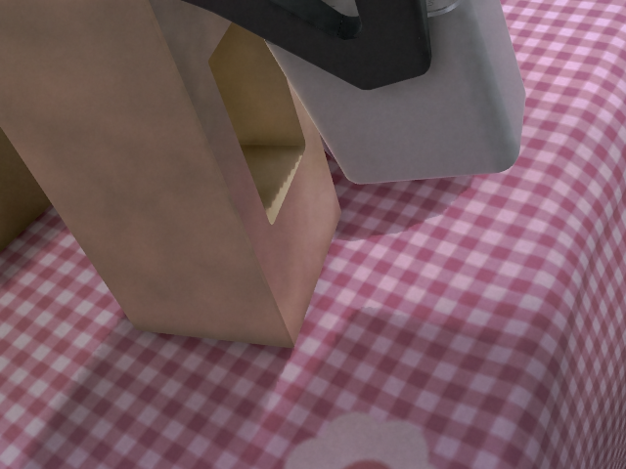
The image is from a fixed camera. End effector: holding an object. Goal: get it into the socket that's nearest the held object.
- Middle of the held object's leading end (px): (318, 81)
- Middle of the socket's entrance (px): (264, 110)
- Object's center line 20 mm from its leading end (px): (403, 68)
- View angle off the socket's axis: 65.6 degrees
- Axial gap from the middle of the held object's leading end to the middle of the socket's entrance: 12.1 mm
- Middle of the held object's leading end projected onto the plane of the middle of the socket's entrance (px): (267, 82)

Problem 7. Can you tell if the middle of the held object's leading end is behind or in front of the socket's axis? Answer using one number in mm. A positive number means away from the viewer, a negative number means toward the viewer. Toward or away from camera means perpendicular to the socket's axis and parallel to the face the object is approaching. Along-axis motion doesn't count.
1.9

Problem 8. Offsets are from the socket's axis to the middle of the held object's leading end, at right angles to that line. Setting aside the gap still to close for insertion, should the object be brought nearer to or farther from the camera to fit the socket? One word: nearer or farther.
nearer

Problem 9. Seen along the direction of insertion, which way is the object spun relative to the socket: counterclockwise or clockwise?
It's spun counterclockwise.

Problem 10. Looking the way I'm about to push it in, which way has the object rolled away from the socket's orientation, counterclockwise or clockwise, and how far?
Counterclockwise, 8.1°.

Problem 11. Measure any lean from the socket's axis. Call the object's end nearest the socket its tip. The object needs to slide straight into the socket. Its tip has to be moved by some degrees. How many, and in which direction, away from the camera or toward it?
5.9 degrees, toward the camera.

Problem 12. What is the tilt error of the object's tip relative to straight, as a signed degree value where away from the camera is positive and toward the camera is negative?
+5.9°

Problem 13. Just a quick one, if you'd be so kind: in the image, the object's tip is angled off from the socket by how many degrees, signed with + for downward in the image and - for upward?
+7.0°

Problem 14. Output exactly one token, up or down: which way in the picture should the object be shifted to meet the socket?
down

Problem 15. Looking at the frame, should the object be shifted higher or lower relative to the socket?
Lower
